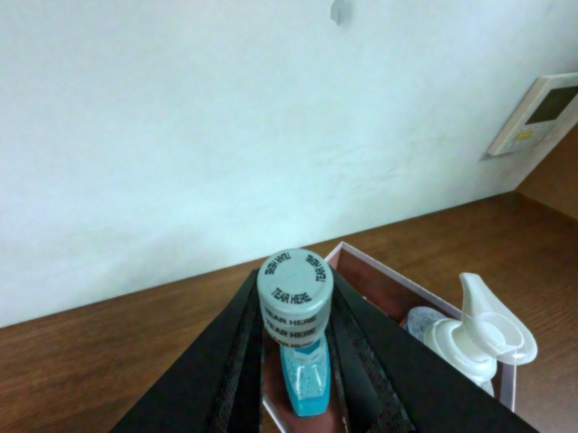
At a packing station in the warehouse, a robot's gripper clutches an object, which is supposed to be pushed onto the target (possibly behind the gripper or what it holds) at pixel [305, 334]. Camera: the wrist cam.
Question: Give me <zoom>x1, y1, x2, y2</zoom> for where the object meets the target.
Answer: <zoom>180, 220, 360, 400</zoom>
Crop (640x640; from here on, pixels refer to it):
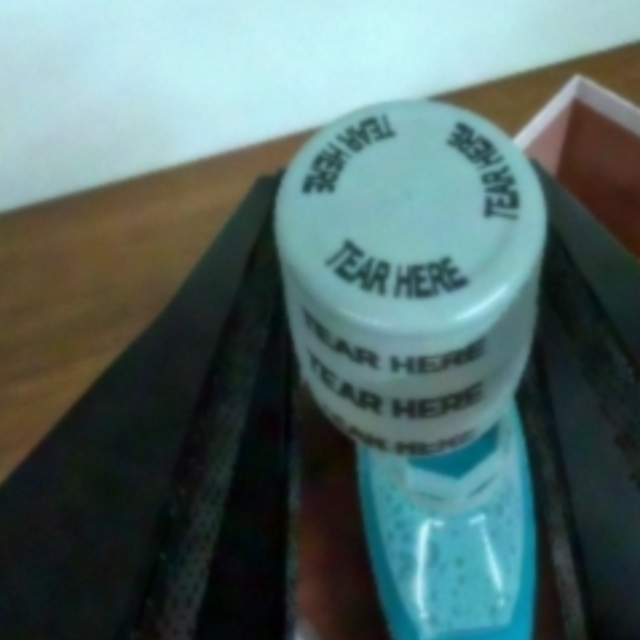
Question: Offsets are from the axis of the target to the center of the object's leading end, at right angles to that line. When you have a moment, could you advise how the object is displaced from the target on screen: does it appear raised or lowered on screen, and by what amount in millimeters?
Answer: Lowered, 3.8 mm
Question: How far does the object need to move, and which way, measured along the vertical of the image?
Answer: 3.8 mm toward the top
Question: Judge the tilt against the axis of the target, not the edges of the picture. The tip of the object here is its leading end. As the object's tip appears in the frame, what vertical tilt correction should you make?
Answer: Tip tilted up
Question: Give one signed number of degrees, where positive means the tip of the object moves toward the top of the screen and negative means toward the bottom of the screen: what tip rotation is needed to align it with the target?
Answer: 5
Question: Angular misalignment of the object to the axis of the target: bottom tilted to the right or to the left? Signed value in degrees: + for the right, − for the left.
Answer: 0
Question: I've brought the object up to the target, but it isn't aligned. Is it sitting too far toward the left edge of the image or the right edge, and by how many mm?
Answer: The left edge, 6.1 mm
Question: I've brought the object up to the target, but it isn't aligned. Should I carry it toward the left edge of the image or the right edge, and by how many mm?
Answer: The right edge, 6.1 mm
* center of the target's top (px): (445, 407)
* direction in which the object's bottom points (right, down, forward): [0.03, 0.80, 0.60]
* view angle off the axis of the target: 16°
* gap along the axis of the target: 4.75 cm
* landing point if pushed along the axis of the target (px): (414, 429)
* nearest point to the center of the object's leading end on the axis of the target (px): (452, 304)
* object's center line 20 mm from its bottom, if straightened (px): (410, 267)
